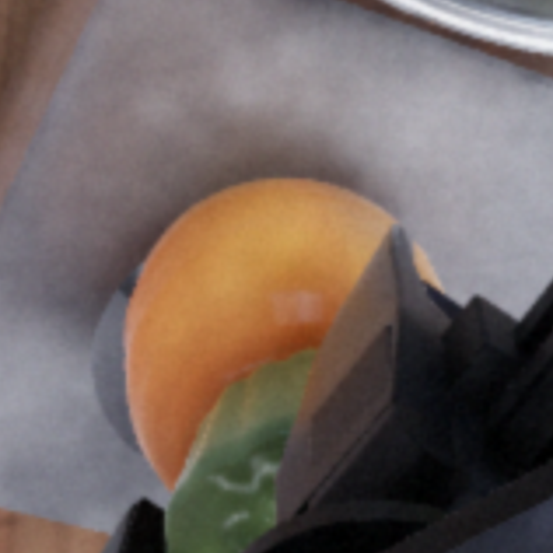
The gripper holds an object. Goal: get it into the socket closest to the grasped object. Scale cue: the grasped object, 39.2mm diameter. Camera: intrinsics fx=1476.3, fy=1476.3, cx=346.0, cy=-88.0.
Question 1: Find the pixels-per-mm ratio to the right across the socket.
7.8

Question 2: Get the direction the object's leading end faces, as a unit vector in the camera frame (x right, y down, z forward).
[-0.14, -0.29, 0.95]

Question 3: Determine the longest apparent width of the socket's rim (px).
340

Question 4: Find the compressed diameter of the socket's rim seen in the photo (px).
266

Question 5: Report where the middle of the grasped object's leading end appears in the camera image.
[281, 305]

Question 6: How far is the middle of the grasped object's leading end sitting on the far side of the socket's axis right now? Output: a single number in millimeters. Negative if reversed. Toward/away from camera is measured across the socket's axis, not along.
-9.4

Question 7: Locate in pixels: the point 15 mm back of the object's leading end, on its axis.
[294, 375]

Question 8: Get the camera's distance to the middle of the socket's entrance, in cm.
19.8 cm

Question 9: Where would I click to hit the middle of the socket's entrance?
[264, 357]

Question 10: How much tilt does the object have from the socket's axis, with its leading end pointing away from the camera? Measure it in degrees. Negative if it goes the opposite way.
+8

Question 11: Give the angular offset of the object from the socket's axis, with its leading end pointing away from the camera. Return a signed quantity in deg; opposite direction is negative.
+8

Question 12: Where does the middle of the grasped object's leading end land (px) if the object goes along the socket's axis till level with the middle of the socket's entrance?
[279, 295]
